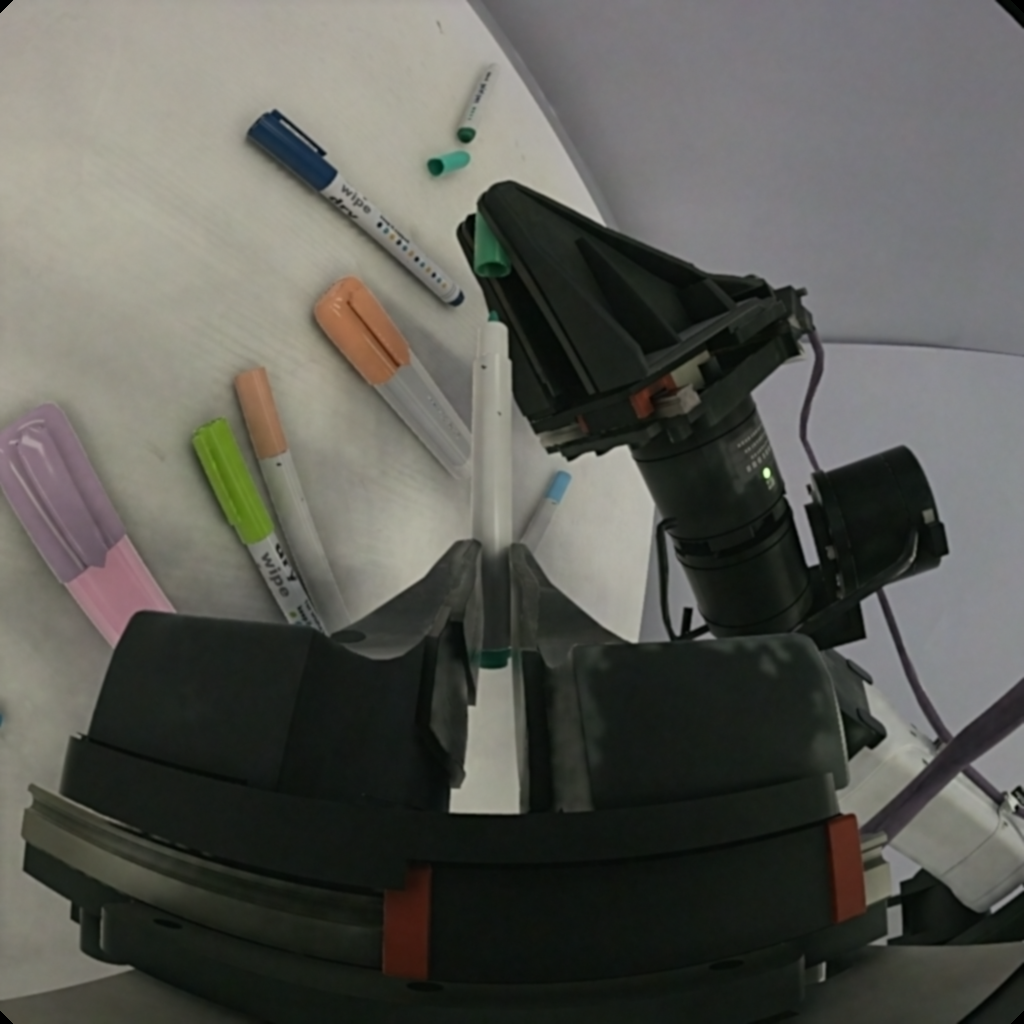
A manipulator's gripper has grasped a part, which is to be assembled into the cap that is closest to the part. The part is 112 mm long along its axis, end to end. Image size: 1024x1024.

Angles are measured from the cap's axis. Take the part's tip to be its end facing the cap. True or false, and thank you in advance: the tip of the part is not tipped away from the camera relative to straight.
False
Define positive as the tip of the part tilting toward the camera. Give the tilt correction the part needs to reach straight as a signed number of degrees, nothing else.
5
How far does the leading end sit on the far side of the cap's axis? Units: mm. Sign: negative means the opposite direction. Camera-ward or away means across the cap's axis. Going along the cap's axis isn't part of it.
3
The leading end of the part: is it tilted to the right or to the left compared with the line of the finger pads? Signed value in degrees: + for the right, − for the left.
0
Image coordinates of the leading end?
(493, 311)
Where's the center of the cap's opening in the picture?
(492, 269)
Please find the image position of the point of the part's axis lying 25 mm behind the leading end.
(492, 380)
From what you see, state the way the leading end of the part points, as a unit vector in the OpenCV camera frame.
[0.00, -0.99, 0.11]
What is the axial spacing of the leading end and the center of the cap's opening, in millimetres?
14
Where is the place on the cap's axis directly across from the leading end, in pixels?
(492, 307)
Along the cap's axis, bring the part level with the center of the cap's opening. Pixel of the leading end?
(493, 274)
